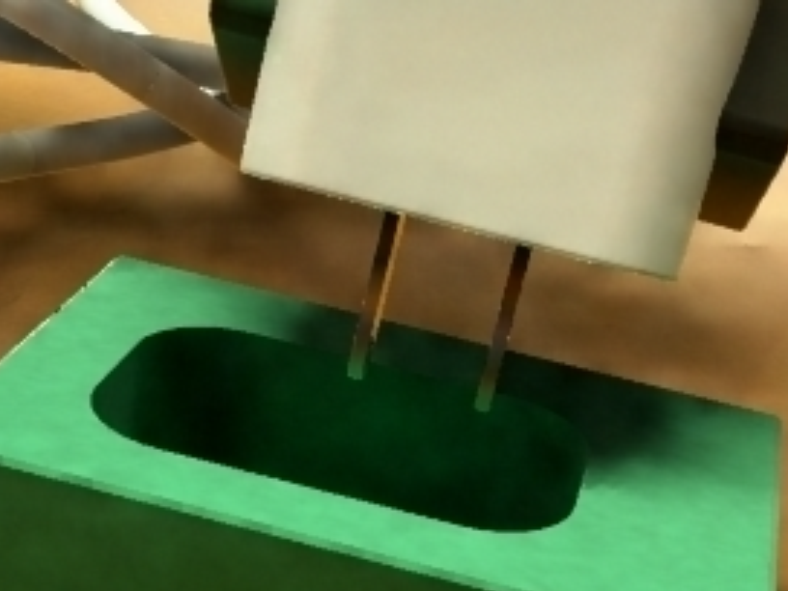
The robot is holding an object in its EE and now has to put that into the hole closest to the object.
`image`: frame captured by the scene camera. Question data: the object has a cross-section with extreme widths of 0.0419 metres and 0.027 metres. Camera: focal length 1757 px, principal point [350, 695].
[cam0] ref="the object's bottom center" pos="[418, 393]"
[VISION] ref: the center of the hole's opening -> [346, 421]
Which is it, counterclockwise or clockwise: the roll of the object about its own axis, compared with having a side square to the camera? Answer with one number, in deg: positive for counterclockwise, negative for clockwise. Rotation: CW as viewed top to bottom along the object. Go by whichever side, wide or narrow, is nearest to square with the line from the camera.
-3
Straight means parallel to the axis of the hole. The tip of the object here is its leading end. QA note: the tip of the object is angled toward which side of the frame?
Left
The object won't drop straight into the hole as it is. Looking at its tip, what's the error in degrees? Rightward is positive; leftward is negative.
-3°
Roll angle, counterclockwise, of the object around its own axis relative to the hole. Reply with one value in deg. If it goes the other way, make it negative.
3
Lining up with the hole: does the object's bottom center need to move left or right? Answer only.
Left
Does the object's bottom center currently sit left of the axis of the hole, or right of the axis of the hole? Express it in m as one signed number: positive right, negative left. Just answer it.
0.006
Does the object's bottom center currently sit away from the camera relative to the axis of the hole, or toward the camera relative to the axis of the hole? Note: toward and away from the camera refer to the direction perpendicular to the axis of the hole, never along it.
Away
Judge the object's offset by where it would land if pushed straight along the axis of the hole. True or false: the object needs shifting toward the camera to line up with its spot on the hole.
True
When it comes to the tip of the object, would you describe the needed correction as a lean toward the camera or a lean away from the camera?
Away
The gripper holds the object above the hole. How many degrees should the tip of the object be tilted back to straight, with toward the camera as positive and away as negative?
-16°
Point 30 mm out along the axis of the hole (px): [403, 104]
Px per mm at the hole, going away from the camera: 4.3
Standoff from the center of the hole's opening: 0.002 m
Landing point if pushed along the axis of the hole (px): [415, 409]
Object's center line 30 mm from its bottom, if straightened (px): [481, 82]
